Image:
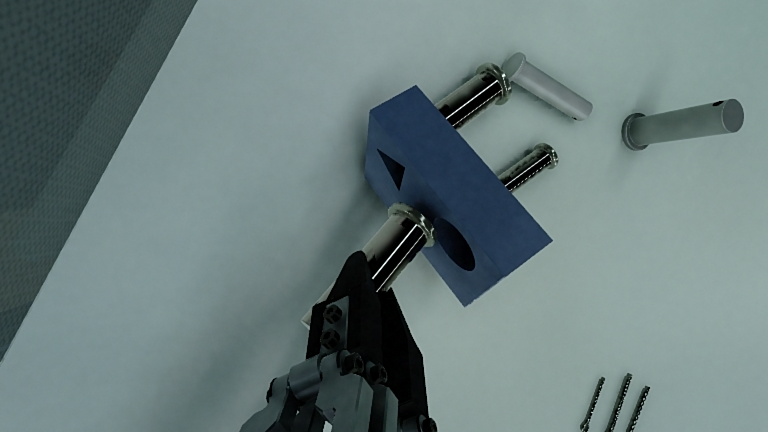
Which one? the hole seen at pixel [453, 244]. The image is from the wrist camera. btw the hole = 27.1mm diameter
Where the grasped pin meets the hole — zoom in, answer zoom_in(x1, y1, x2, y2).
zoom_in(320, 120, 500, 300)
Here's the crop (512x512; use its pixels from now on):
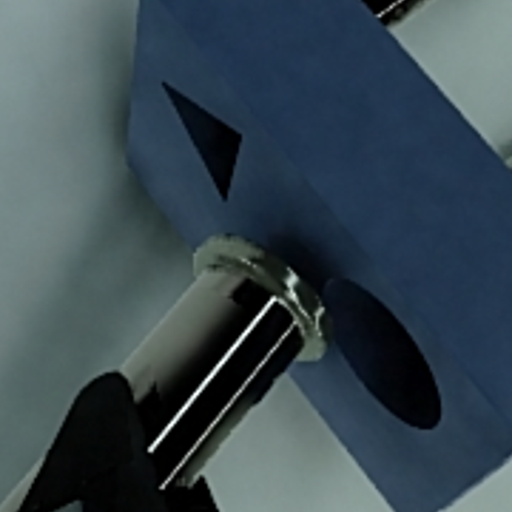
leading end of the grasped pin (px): [270, 289]
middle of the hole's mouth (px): [379, 354]
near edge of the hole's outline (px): [411, 337]
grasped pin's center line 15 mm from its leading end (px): [212, 358]
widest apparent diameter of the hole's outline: 181 px
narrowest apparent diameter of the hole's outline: 66 px
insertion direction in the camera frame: [0.81, -0.52, 0.28]
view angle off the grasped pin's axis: 67°
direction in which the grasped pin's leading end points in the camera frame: [0.62, -0.70, 0.36]
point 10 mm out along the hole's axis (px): [328, 390]
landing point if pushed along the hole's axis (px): [298, 271]
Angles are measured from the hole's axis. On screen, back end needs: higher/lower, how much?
Higher, 16°
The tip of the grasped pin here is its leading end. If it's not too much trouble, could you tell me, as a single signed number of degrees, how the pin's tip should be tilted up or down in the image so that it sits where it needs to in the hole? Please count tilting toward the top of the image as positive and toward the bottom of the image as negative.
-16°
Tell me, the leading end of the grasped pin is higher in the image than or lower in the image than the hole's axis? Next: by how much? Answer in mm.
17.7 mm higher
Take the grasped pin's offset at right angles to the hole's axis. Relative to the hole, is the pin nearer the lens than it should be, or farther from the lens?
Farther
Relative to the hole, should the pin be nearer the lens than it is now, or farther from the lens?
Nearer
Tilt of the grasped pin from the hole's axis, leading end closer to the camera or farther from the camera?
farther
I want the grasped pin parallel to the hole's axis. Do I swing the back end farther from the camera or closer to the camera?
farther
